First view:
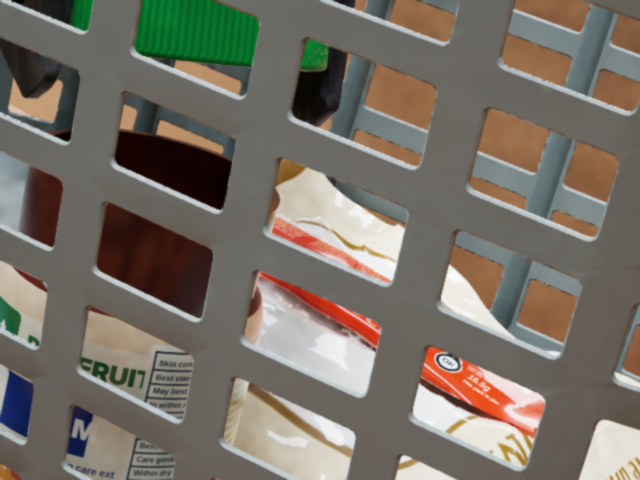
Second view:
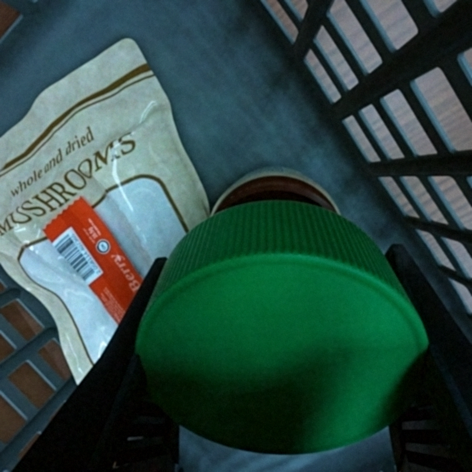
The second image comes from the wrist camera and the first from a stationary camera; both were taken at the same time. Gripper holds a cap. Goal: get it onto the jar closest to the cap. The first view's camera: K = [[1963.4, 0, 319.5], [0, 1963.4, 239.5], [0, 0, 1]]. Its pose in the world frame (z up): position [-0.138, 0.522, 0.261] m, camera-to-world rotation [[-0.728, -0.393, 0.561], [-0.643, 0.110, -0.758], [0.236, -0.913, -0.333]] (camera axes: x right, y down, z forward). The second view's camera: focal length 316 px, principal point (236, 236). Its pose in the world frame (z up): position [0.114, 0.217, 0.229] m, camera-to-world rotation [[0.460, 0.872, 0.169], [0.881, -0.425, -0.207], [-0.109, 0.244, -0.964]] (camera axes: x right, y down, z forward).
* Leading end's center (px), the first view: (179, 53)
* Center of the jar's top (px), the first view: (157, 171)
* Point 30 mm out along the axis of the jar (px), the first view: (185, 48)
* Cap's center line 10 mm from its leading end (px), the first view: (183, 9)
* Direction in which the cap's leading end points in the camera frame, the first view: [-0.11, 0.99, 0.13]
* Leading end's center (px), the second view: (272, 305)
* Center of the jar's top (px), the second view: (273, 262)
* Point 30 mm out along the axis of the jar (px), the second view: (274, 296)
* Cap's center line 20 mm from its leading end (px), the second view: (275, 360)
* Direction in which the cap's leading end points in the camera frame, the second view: [0.07, -0.47, 0.88]
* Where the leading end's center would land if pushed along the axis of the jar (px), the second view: (272, 272)
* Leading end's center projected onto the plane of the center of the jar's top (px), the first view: (154, 164)
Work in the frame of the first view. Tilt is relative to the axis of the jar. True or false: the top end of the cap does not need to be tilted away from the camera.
True
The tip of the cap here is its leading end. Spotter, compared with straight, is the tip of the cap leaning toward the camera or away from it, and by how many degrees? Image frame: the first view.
Toward the camera, 13°
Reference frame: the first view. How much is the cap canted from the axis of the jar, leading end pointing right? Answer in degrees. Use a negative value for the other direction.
7
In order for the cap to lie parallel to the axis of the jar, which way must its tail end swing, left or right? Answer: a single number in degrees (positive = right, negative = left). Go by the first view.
7
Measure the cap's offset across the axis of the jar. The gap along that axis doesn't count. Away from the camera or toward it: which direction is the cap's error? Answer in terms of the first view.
Away from the camera.
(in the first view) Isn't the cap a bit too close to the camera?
No
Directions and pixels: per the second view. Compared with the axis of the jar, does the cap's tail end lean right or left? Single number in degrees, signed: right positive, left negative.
1
